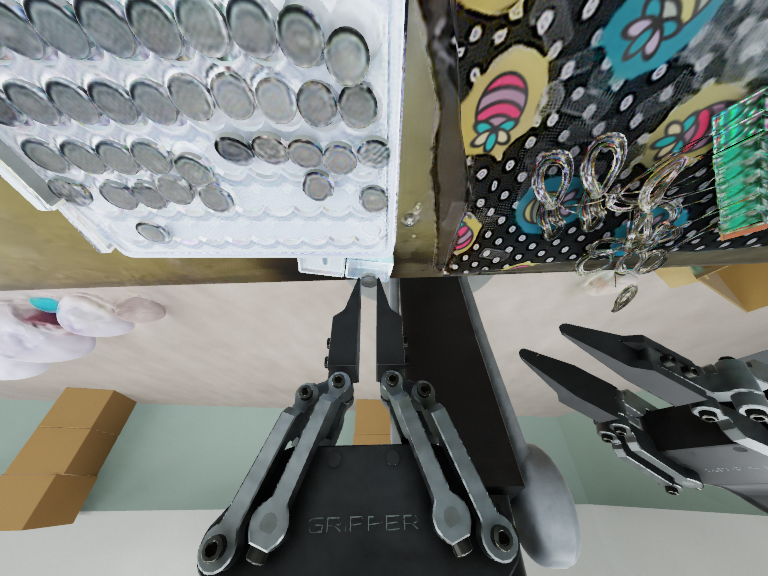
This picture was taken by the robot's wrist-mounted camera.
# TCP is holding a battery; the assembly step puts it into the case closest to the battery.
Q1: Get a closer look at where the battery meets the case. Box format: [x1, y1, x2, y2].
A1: [310, 230, 410, 330]
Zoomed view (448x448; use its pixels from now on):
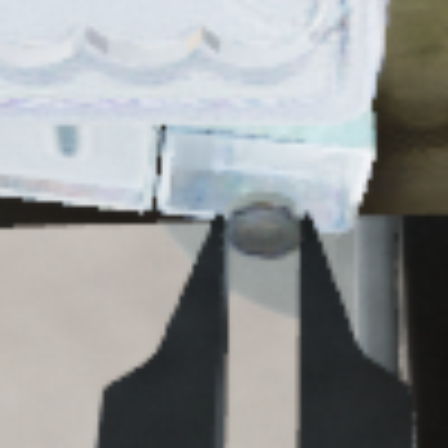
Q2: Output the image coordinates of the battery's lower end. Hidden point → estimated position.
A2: (263, 216)
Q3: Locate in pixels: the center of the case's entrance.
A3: (263, 182)
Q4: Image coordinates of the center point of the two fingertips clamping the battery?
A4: (264, 215)
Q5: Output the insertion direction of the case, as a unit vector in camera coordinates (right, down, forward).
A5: [0.00, -0.79, 0.61]
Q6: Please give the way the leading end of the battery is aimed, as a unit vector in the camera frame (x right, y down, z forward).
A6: [-0.02, -0.76, 0.65]
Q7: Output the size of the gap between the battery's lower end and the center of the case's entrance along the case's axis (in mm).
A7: 3
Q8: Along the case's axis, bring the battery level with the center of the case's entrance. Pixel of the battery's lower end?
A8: (264, 201)
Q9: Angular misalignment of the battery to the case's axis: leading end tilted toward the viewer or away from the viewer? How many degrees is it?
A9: 3° away
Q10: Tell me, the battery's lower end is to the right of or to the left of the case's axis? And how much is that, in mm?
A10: 0 mm
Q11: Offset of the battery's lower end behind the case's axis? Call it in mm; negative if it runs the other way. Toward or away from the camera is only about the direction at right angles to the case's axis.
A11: 4
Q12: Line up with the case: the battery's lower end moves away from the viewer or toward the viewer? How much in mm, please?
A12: 4 mm toward
